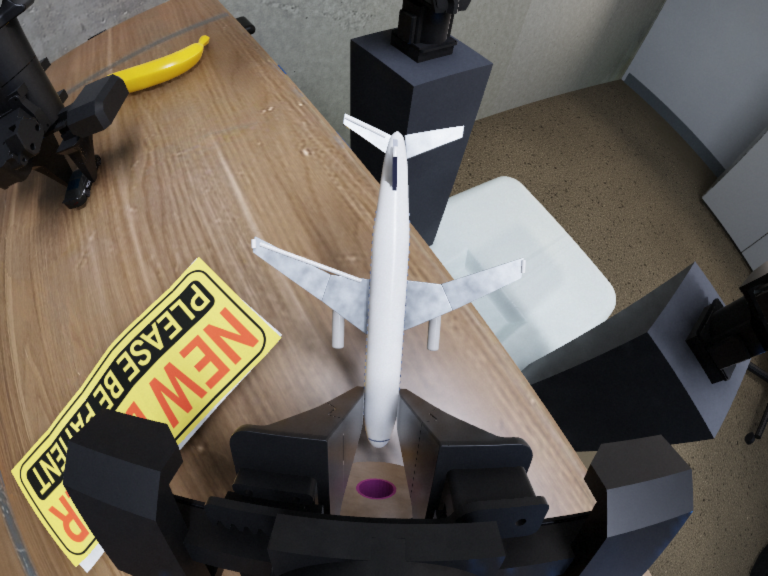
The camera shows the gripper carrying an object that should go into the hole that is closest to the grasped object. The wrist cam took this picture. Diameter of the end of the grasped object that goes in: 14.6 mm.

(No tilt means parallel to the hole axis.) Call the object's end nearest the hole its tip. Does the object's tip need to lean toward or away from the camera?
It needs to lean toward the camera.
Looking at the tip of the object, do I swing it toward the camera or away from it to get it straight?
Toward
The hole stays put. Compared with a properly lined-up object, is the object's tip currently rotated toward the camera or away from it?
The tip is rotated 3.4° away from the camera.
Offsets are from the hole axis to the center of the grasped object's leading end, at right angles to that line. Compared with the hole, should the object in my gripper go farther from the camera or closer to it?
It should go farther from the camera.
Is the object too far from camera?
No
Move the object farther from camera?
Yes
